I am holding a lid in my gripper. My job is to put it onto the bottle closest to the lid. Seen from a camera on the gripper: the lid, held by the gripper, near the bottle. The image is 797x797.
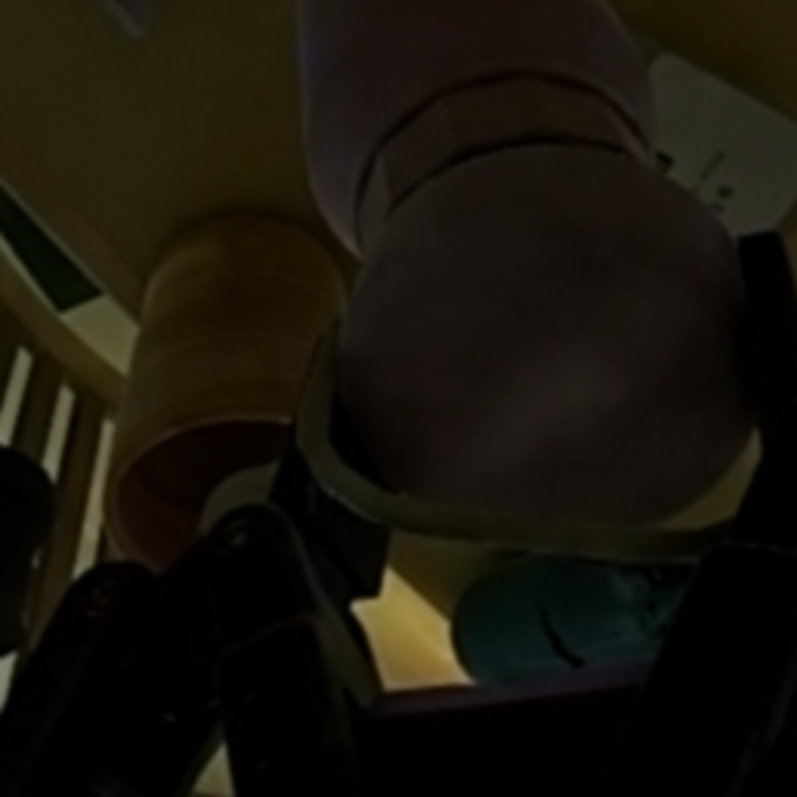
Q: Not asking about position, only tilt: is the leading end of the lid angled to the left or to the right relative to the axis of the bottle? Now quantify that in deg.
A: right, 13 degrees
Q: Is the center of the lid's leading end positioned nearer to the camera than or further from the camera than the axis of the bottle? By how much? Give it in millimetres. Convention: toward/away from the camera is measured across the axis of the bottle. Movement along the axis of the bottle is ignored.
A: nearer, 4.4 mm
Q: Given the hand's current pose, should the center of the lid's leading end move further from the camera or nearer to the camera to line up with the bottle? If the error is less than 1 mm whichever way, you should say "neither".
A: further
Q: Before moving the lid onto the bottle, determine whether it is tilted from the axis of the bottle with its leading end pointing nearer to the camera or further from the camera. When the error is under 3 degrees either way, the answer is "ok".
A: further
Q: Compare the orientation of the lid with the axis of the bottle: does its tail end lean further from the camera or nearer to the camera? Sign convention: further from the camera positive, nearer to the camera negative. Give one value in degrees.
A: -9
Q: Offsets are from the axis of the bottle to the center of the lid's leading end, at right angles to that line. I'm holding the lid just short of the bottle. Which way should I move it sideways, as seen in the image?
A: Left.
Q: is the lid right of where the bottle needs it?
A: yes
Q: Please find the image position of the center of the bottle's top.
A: (527, 268)
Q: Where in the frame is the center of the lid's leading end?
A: (555, 325)
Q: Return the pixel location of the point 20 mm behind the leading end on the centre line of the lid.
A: (549, 408)
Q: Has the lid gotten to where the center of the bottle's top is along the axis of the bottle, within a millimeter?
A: no
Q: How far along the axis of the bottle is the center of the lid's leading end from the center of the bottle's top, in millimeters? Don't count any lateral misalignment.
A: 20.4 mm
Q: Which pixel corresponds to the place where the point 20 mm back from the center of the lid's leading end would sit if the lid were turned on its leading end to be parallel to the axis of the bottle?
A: (587, 417)
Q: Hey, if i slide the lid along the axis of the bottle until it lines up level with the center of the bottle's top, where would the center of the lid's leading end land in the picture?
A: (527, 246)
